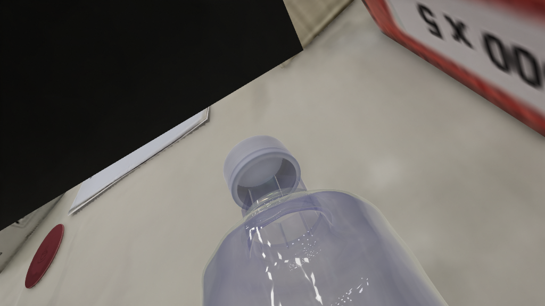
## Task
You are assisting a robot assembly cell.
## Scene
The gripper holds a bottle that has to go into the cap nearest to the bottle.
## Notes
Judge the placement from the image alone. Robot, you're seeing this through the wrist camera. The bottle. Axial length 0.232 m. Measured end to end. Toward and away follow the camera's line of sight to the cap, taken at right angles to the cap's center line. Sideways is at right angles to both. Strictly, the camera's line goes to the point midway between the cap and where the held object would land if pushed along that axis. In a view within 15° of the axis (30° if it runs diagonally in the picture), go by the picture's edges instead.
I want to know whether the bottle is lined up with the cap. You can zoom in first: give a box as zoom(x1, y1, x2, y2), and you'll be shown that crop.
zoom(160, 76, 390, 306)
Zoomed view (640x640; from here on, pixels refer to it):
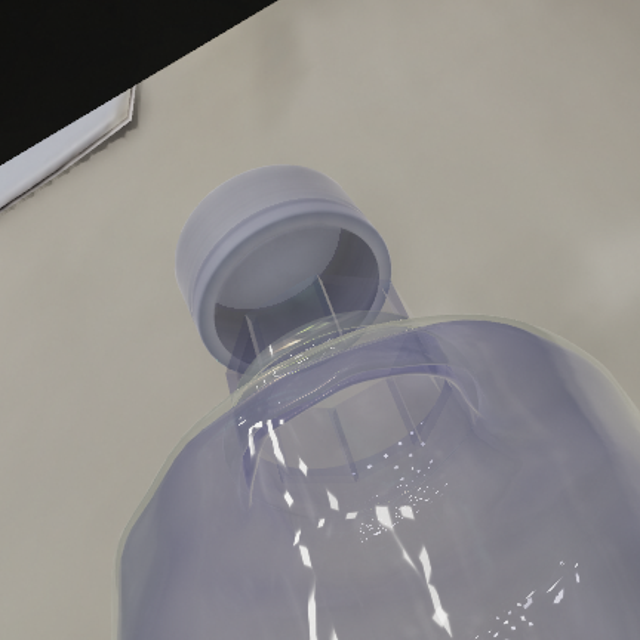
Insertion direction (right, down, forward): [-0.38, -0.52, 0.77]
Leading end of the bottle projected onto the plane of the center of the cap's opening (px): (276, 270)
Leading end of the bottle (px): (324, 348)
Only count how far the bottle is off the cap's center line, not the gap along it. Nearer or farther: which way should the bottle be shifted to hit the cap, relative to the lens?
Farther
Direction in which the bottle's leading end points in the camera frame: [-0.24, -0.58, 0.78]
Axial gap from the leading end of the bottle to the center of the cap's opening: 17.5 mm
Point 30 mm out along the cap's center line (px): (389, 446)
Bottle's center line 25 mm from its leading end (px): (384, 516)
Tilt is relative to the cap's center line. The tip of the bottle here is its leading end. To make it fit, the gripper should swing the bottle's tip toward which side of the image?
Left
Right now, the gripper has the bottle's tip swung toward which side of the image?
Right
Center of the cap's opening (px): (298, 299)
